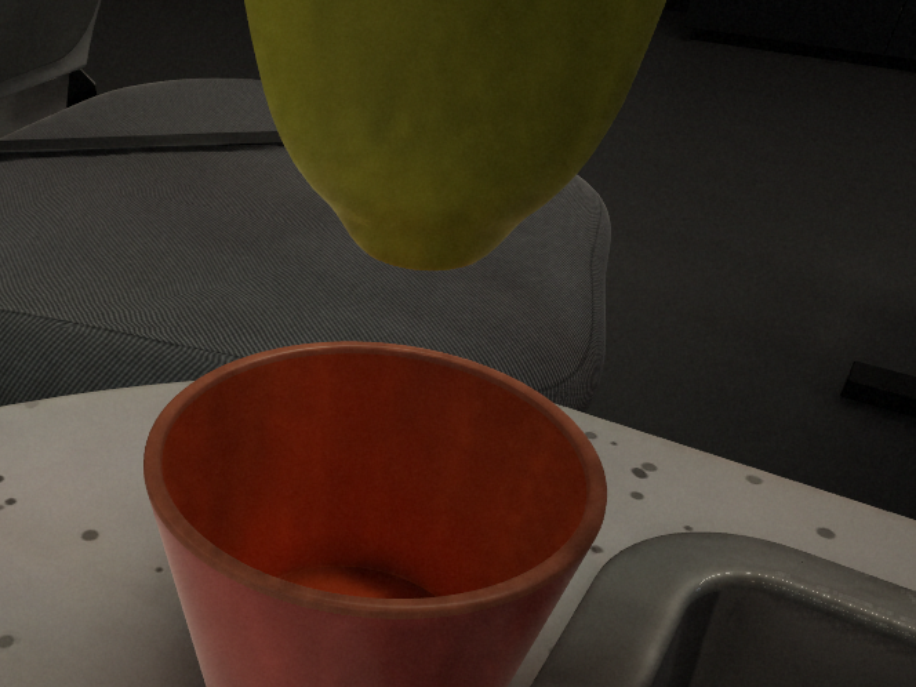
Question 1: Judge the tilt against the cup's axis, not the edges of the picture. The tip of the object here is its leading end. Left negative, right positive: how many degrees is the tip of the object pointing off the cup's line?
3.3°
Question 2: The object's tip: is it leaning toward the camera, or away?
toward
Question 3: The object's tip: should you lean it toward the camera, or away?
away
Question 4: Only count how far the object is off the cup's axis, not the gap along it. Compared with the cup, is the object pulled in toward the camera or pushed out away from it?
Pulled in
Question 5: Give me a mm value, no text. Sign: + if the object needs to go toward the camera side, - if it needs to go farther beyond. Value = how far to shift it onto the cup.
-1.8
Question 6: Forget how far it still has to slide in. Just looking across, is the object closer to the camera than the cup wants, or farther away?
closer
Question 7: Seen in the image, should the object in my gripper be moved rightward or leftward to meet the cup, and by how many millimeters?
Leftward, 3.4 mm
